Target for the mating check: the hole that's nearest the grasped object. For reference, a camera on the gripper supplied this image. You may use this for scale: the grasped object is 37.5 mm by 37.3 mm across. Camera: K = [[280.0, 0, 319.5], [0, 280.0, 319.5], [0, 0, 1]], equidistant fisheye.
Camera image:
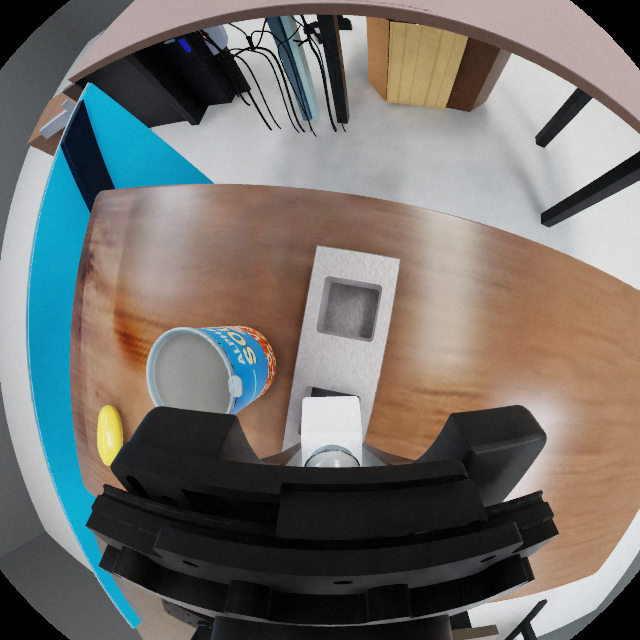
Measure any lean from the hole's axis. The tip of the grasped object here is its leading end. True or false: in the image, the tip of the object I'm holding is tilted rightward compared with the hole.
False
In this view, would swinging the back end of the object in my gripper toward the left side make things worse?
No
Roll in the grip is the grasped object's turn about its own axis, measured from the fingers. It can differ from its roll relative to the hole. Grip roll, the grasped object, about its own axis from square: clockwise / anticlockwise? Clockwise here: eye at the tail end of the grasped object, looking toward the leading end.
Anticlockwise
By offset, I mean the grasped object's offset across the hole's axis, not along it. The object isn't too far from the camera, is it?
Yes, it is.
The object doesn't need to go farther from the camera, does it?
No, it doesn't.
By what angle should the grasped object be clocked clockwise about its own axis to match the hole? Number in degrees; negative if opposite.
12
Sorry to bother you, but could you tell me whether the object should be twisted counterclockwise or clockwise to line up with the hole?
Clockwise
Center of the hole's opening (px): [328, 416]
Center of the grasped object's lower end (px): [331, 421]
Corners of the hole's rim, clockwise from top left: [306, 385], [361, 396], [350, 446], [297, 434]
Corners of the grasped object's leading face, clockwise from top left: [302, 396], [358, 395], [358, 444], [305, 445]
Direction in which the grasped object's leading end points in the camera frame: [0.03, -0.03, 1.00]
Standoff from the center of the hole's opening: 4 mm
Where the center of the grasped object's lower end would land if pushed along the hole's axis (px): [331, 419]
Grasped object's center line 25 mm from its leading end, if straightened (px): [326, 436]
